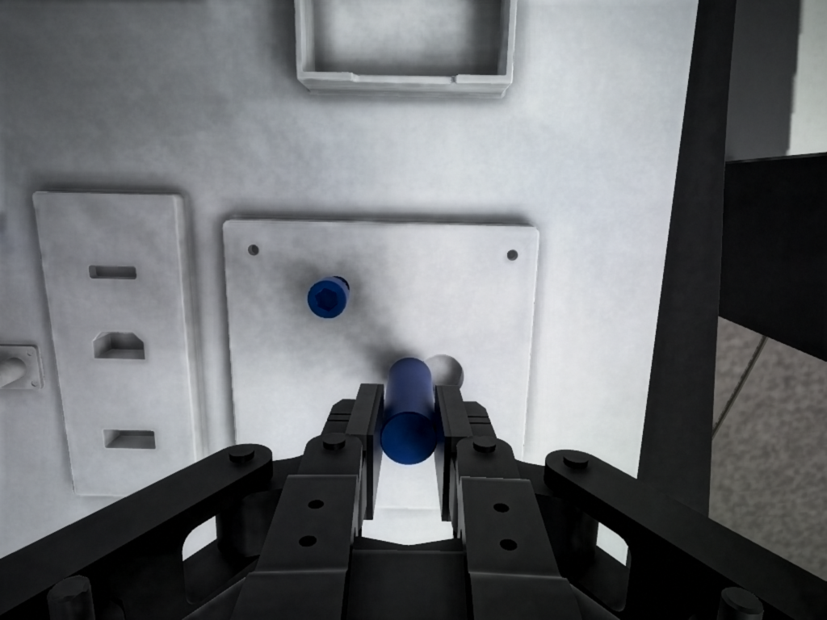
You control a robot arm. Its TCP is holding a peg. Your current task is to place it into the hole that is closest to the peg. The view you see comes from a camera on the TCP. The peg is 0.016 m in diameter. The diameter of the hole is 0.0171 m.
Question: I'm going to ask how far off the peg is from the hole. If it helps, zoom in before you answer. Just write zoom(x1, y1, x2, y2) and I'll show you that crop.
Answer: zoom(310, 290, 510, 490)
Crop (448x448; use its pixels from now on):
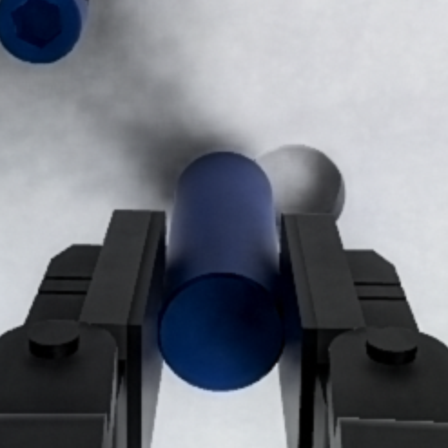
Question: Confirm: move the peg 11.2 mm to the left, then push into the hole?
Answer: Not yet. That move goes the wrong way. Move the peg 11.2 mm to the right. Then push it straight in.
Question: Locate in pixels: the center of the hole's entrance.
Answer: [291, 194]
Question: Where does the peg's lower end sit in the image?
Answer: [223, 197]
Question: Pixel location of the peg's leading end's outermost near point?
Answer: [221, 150]
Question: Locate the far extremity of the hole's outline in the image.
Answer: [293, 244]
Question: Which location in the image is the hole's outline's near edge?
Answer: [290, 144]
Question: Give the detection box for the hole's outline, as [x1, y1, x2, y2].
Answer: [239, 145, 344, 243]
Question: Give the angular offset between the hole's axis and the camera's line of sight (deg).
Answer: 20°
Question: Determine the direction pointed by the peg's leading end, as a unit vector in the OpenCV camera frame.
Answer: [0.00, -0.22, 0.98]
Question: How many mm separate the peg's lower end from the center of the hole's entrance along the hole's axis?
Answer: 0.7 mm
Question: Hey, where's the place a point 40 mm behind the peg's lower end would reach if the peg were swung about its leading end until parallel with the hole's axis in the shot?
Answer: [218, 304]
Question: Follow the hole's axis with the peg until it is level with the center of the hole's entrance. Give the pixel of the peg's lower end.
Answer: [223, 195]
